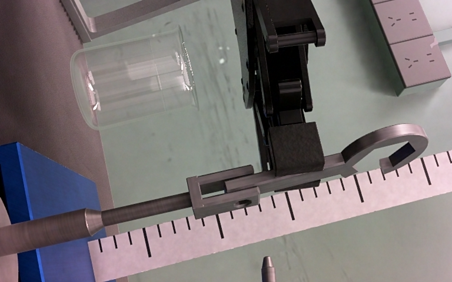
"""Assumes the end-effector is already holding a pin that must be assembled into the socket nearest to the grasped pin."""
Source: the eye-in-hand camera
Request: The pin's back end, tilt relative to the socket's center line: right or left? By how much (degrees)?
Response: left, 10°

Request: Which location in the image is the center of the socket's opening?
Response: [242, 203]

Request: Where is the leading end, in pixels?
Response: [267, 256]

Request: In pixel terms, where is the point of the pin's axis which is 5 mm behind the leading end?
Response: [268, 270]

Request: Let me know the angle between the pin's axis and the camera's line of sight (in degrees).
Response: 76°

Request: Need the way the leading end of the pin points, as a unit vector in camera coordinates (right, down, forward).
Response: [-0.04, -0.89, 0.46]

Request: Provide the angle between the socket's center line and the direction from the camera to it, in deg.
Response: 69°

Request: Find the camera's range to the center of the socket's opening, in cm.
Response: 19.7 cm

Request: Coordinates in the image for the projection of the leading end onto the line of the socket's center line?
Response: [257, 259]

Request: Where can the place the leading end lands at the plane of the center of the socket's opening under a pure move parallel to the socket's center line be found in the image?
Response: [252, 200]

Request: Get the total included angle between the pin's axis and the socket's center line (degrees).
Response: 10°
